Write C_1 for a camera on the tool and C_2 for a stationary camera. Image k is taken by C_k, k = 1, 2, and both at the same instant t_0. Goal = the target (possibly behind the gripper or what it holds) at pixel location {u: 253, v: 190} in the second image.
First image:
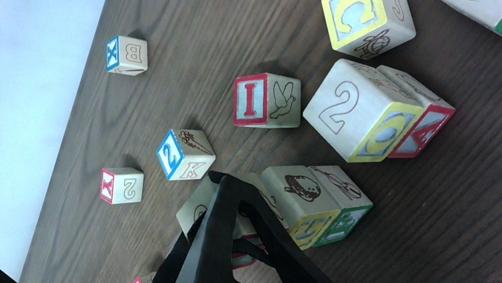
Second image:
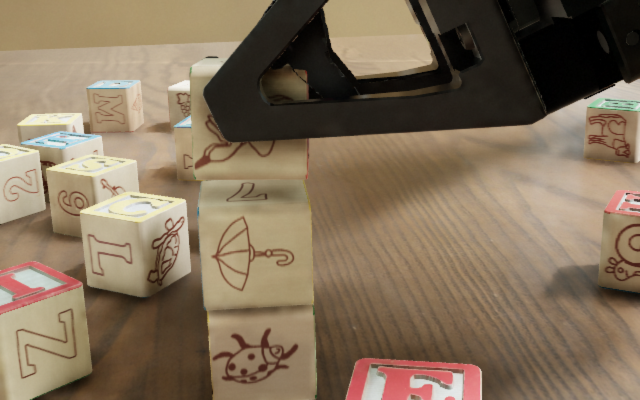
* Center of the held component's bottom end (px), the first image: (255, 218)
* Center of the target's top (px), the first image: (267, 212)
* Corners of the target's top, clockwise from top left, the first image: (265, 166), (302, 217), (269, 258), (237, 208)
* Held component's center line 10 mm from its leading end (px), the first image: (239, 220)
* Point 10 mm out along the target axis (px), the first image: (251, 214)
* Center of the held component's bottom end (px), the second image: (254, 170)
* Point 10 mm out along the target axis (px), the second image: (251, 156)
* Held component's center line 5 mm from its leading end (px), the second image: (254, 152)
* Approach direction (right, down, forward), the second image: [0.02, 0.95, 0.30]
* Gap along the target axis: 6.6 mm
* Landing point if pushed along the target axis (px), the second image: (255, 193)
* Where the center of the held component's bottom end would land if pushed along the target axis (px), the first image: (265, 216)
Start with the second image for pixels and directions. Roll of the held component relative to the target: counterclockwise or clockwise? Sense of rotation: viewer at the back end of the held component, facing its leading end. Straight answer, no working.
Clockwise
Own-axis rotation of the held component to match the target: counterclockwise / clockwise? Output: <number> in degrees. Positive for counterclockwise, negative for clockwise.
5.2
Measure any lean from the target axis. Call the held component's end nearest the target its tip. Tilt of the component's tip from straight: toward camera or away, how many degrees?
Toward, 3.6°
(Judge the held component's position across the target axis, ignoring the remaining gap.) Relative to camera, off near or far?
Near
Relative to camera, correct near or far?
Far
